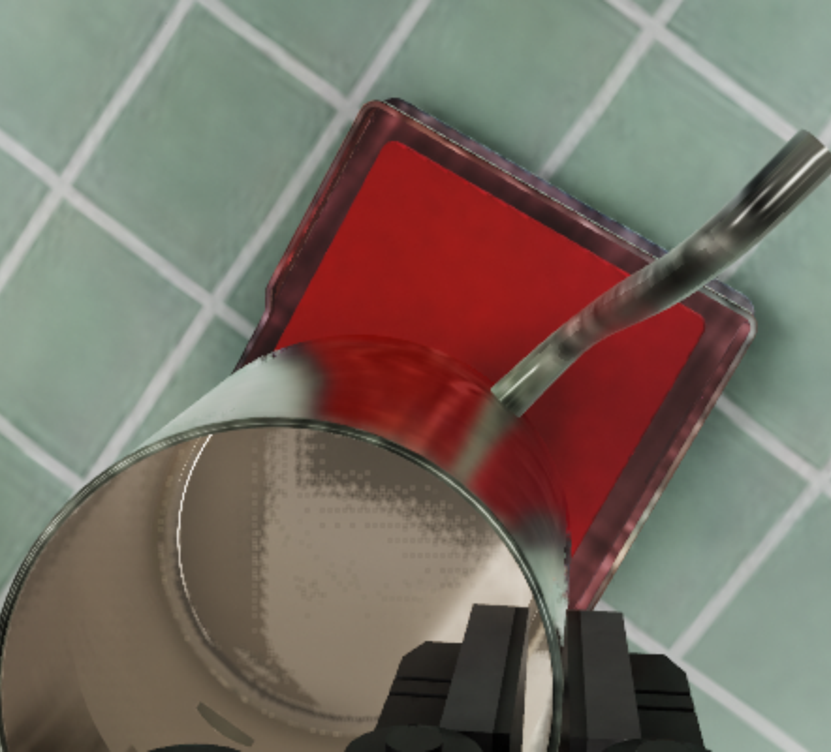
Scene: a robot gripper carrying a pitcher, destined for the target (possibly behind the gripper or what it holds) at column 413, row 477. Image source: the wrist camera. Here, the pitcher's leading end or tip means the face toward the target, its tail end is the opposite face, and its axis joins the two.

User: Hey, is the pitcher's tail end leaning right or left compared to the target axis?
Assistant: Right
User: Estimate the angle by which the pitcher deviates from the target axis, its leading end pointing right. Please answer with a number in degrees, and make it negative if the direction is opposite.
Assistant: -8
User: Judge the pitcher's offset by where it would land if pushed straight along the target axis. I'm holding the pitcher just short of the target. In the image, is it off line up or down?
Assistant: down
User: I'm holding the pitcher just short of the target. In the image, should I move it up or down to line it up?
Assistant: up
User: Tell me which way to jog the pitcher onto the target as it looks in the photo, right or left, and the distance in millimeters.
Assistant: Right, 2.7 millimeters
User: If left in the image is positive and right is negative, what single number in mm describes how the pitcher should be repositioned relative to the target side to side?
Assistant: -2.7 mm
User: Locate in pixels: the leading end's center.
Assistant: [363, 538]
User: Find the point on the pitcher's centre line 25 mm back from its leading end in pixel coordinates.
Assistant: [344, 575]
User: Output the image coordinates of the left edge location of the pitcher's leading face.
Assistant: [163, 540]
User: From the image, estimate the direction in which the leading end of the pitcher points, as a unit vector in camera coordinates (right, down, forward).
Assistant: [-0.04, -0.10, 0.99]
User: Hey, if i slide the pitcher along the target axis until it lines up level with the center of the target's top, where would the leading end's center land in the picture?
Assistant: [400, 506]
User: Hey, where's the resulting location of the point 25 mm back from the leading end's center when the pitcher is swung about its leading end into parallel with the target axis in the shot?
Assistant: [322, 575]
